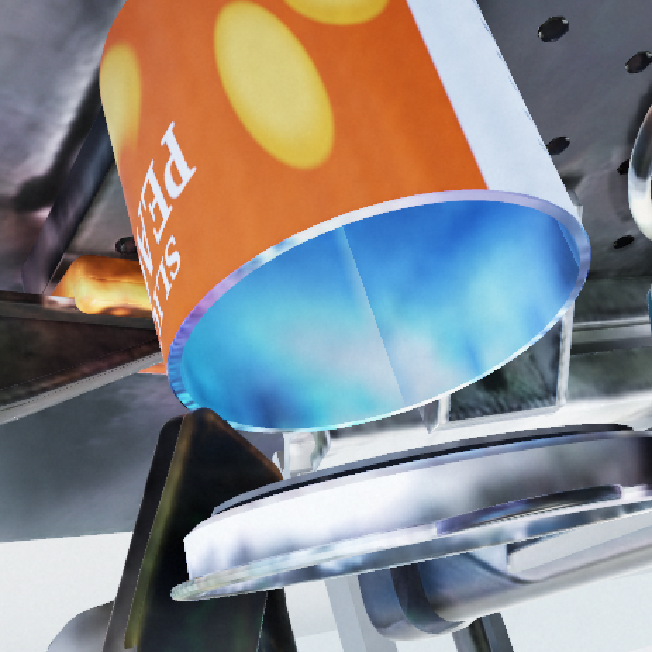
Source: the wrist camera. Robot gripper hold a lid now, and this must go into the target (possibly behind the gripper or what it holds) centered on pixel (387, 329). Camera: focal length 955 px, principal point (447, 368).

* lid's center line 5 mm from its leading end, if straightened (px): (438, 513)
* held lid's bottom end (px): (426, 476)
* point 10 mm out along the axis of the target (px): (407, 387)
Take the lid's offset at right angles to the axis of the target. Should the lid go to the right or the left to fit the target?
It should go to the right.
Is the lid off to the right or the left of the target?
It's off to the left.
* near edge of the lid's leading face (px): (408, 449)
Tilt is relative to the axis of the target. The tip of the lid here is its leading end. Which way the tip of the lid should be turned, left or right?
It should be turned to the left.
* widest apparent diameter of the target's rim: 419 px
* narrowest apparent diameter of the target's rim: 193 px
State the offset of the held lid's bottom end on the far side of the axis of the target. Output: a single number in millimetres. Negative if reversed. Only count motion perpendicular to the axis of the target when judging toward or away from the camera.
-12.4
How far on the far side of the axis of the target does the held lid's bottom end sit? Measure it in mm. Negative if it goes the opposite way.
-12.4
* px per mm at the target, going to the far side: 3.1
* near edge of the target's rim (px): (351, 217)
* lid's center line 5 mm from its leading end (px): (434, 516)
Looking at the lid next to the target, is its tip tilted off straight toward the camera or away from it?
Its tip is tilted off toward the camera.
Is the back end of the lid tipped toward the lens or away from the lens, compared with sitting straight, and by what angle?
Away from the lens, 11°
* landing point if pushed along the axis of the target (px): (365, 292)
